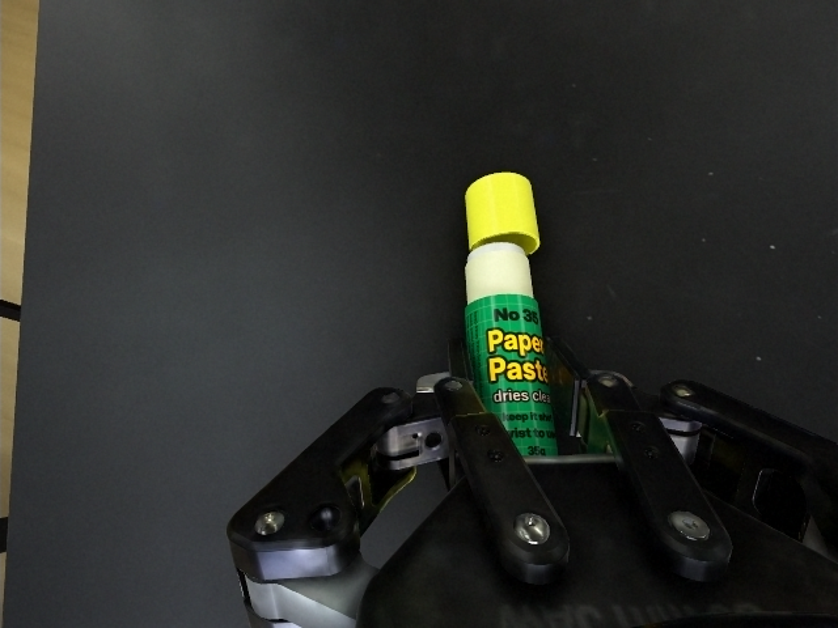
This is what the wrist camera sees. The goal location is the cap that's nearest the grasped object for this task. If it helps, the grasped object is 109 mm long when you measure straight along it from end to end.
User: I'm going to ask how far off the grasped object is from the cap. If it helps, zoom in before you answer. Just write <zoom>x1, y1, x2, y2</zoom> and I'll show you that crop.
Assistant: <zoom>360, 170, 690, 500</zoom>
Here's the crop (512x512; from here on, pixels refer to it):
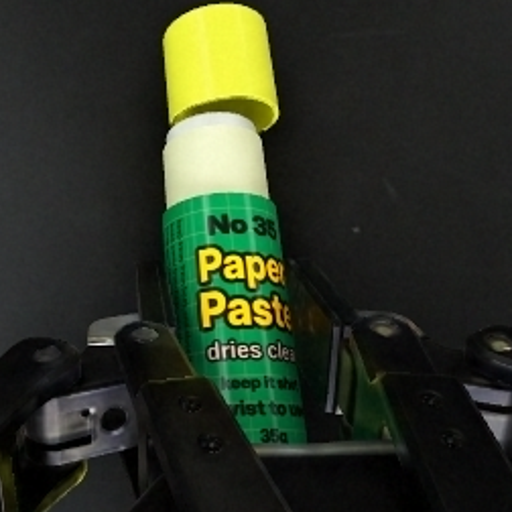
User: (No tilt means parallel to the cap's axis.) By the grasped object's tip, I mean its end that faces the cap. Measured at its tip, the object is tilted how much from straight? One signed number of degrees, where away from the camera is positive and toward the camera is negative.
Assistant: +4°
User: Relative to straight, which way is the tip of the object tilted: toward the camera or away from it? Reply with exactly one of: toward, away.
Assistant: away
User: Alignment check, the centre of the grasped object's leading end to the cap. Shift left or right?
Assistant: Right
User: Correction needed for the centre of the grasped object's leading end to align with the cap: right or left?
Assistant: Right
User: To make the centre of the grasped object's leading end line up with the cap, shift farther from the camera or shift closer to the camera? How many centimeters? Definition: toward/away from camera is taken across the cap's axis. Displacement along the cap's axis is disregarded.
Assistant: 0.18 cm farther
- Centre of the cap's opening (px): (223, 122)
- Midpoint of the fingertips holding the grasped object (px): (221, 294)
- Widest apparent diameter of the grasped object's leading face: 90 px
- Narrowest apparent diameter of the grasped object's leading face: 43 px
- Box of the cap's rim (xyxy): [175, 98, 274, 142]
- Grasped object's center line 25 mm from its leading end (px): (218, 216)
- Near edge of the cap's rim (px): (221, 99)
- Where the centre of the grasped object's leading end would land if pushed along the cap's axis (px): (209, 121)
